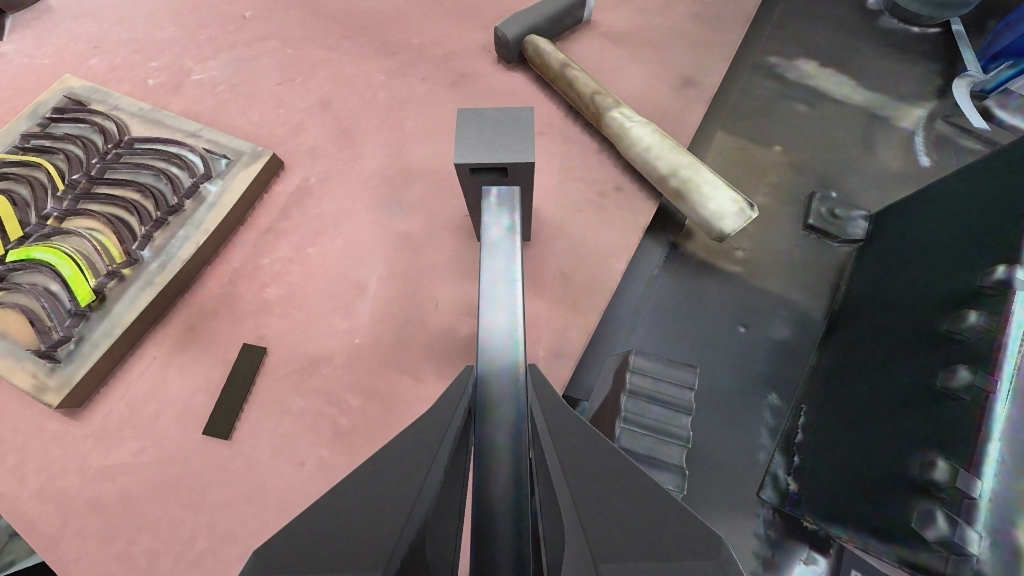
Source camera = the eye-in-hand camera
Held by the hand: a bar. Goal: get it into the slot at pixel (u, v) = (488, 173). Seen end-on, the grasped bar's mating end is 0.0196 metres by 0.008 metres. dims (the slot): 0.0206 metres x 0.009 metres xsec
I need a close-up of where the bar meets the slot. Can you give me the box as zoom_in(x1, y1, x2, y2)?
zoom_in(390, 100, 600, 310)
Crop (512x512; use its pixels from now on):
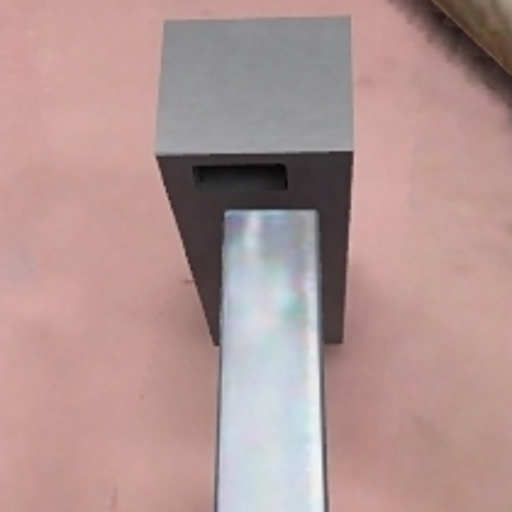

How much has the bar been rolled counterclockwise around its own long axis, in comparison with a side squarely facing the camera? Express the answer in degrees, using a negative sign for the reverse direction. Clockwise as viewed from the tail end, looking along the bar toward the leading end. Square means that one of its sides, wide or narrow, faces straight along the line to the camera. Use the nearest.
2

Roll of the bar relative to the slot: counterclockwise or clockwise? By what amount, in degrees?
Clockwise, 2°

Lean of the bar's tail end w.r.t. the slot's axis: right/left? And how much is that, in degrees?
Right, 1°

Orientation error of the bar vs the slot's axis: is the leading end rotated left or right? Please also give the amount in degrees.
Left, 1°

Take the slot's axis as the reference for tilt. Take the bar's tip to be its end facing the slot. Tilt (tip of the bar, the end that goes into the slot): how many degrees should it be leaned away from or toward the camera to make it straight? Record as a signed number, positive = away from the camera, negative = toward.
-6°

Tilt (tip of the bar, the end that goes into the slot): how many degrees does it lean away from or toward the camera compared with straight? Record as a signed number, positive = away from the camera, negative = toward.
6°

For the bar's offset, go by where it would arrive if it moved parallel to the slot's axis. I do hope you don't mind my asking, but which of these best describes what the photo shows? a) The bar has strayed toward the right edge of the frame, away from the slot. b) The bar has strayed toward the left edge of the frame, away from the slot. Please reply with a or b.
a

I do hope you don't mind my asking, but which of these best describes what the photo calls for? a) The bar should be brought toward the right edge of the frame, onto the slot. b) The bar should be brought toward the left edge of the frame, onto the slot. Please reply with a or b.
b

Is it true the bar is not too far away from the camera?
Yes

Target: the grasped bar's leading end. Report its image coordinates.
(272, 220)

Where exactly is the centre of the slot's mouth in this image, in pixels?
(240, 178)

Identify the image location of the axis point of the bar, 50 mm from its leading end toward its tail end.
(271, 434)

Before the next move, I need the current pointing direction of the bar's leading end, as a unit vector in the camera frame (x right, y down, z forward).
[-0.01, -0.91, 0.41]

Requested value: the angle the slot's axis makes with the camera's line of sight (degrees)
51°

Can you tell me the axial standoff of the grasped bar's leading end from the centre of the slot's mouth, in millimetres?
13.8 mm

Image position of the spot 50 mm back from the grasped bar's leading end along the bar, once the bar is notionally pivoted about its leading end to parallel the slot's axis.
(268, 445)

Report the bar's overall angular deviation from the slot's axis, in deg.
6°
